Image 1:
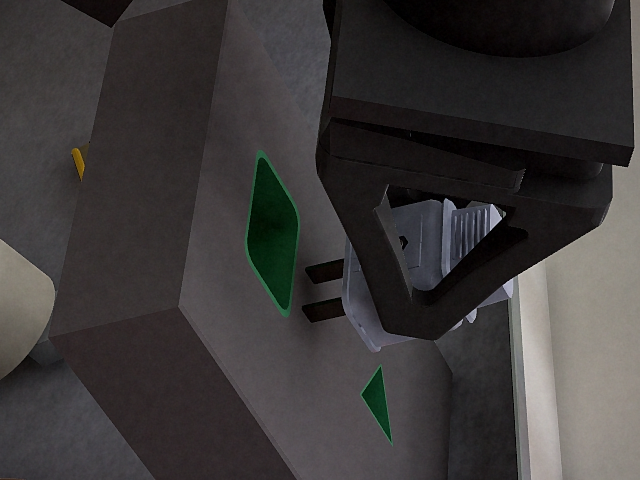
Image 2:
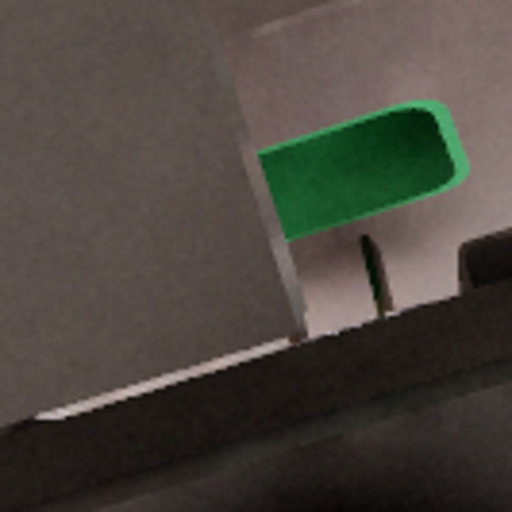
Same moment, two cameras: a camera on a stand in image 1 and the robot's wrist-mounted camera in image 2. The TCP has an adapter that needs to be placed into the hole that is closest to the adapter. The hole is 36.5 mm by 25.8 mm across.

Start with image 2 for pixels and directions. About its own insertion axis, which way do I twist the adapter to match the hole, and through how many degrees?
Clockwise, through 3 degrees.
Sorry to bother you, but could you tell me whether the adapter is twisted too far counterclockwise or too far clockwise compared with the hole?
Counterclockwise
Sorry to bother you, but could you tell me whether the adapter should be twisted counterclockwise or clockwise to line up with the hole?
Clockwise
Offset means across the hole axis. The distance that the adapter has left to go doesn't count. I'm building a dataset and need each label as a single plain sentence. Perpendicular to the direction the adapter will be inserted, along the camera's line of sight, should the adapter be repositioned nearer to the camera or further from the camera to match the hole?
It should be repositioned nearer to the camera.
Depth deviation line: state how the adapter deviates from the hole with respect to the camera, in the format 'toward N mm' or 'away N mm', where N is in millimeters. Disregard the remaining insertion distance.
away 21 mm
